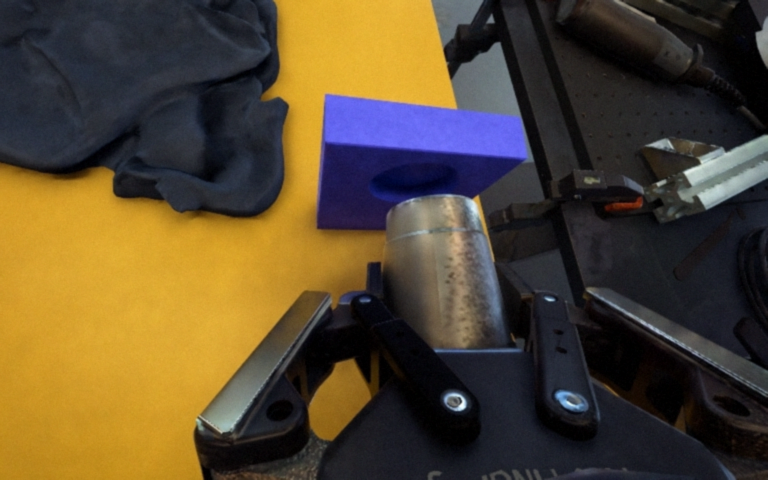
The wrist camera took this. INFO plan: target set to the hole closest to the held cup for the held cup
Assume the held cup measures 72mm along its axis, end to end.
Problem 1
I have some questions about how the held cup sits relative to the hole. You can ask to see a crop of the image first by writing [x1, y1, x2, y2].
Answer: [240, 140, 580, 480]
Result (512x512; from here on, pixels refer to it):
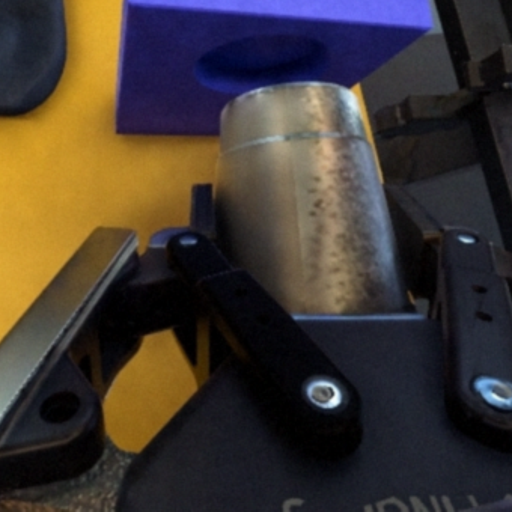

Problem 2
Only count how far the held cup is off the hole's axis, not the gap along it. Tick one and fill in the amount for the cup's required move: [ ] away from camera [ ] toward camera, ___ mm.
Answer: Away from camera, 2.4 mm

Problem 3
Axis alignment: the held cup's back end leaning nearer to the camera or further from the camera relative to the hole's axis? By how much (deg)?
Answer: 1° further

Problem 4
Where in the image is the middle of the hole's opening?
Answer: [262, 68]

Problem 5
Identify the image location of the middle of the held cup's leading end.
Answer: [287, 106]

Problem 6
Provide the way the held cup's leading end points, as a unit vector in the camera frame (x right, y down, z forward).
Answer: [-0.06, -0.97, 0.23]

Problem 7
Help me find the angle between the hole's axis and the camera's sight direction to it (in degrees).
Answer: 66

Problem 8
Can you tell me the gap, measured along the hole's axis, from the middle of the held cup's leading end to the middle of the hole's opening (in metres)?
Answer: 0.0165

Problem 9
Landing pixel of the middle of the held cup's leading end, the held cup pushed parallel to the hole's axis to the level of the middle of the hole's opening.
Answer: [283, 63]

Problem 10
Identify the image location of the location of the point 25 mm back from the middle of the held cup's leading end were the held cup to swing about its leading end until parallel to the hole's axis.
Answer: [293, 174]

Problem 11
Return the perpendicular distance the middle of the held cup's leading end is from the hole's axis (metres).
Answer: 0.0083
